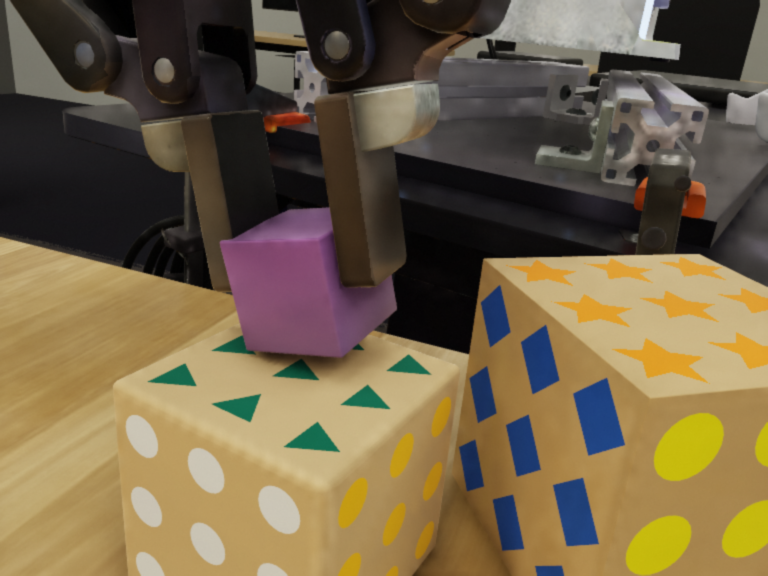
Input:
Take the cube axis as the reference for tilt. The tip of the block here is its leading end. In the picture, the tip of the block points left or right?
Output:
right

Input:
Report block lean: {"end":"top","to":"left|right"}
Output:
{"end":"top","to":"left"}

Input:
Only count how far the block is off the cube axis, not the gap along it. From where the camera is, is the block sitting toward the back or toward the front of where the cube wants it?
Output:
back

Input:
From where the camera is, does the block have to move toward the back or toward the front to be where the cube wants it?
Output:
front

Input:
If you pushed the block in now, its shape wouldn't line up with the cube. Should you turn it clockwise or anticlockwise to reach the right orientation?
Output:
Turn it clockwise.

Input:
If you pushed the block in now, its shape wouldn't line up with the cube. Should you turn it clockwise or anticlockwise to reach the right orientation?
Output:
Turn it clockwise.

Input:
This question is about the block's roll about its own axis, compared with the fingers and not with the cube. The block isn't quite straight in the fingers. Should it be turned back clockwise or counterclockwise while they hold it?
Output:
It should be turned back counterclockwise, 8 degrees.

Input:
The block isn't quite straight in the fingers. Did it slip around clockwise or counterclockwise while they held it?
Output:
It slipped around clockwise, 8 degrees.

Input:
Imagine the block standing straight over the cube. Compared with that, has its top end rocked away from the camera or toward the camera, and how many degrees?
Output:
Away from the camera, 4 degrees.

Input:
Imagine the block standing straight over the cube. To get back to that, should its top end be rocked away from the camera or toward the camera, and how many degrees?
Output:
Toward the camera, 4 degrees.

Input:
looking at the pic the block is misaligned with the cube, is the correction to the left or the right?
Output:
to the left
